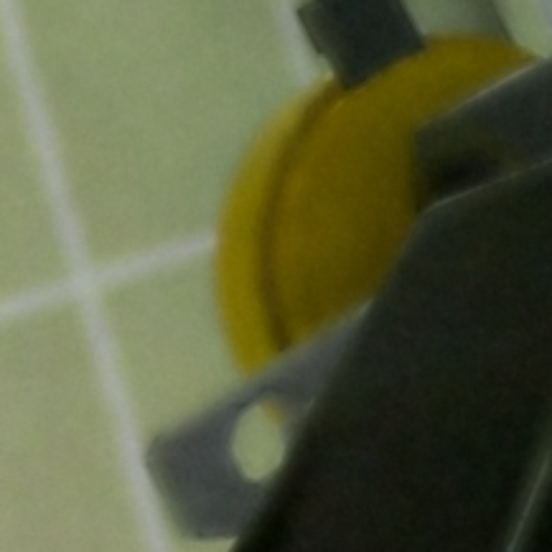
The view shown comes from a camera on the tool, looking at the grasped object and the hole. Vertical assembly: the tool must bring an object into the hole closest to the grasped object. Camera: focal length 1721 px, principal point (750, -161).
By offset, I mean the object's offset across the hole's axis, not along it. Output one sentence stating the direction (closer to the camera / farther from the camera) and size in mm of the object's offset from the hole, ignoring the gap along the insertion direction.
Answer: The object is 4 mm closer to the camera.

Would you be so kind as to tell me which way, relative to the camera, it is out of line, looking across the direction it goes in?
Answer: Toward the camera

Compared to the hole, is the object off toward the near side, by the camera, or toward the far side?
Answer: Toward the near side, 4 mm.
